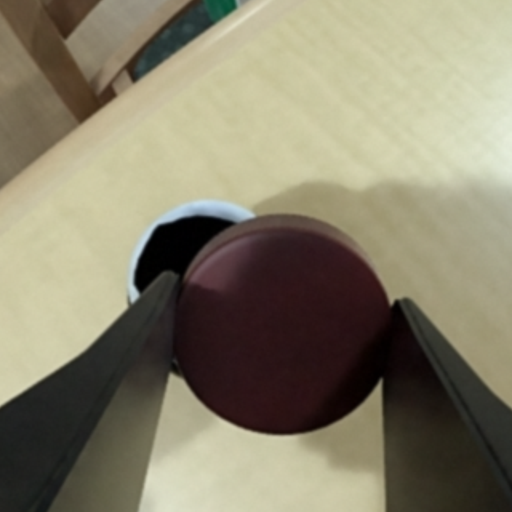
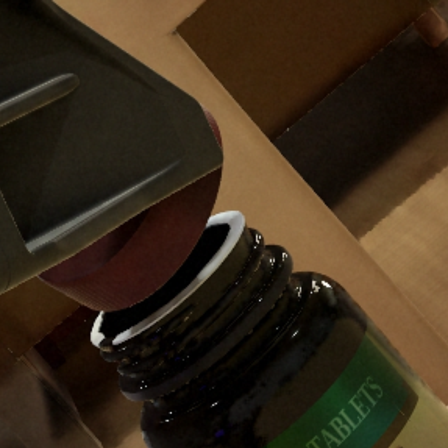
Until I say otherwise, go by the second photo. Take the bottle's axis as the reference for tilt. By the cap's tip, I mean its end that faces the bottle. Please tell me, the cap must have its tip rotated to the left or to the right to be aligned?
To the left.

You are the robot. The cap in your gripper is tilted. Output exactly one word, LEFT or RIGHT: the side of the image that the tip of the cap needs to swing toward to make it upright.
LEFT

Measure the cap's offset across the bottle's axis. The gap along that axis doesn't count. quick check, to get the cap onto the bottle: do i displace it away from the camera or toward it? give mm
away from the camera, 20 mm

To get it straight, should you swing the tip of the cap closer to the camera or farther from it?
closer

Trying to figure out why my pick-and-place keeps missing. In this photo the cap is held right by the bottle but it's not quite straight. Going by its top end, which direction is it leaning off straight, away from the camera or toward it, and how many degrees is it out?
Toward the camera, 22°

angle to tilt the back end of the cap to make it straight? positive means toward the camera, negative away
-22°

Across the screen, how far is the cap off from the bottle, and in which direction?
5 mm to the right

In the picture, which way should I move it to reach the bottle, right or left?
left
